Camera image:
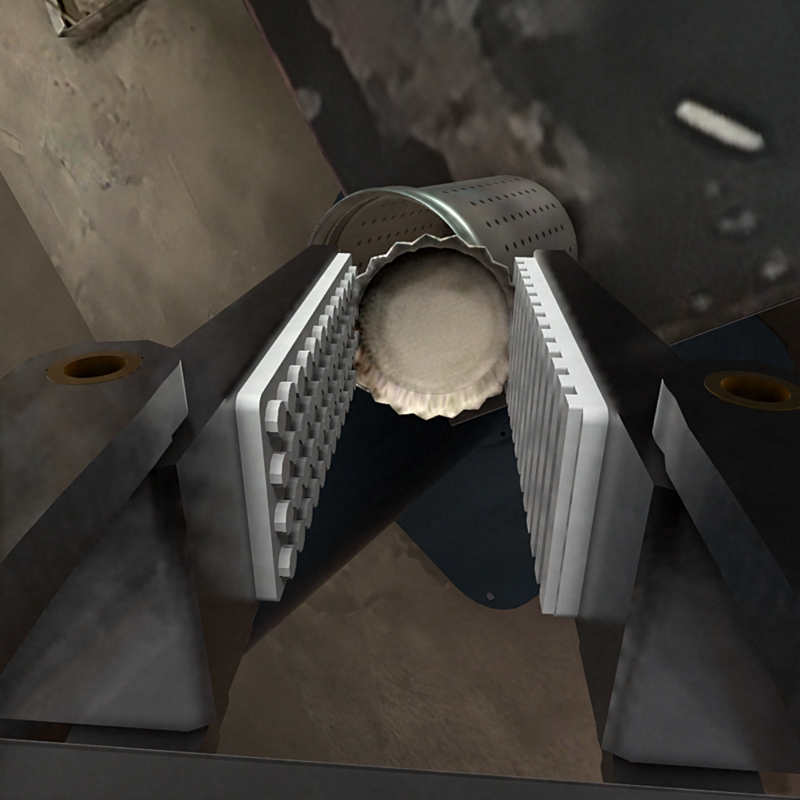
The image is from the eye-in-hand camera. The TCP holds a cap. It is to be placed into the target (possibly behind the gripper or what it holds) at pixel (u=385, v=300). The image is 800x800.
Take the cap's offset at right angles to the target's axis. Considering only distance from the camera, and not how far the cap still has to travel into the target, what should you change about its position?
Move it farther from the camera
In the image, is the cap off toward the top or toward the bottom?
Bottom
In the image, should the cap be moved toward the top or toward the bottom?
Top
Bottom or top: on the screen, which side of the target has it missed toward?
bottom
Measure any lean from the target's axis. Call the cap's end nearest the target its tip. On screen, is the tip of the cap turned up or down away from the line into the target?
up
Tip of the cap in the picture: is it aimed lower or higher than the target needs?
higher
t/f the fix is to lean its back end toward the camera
false
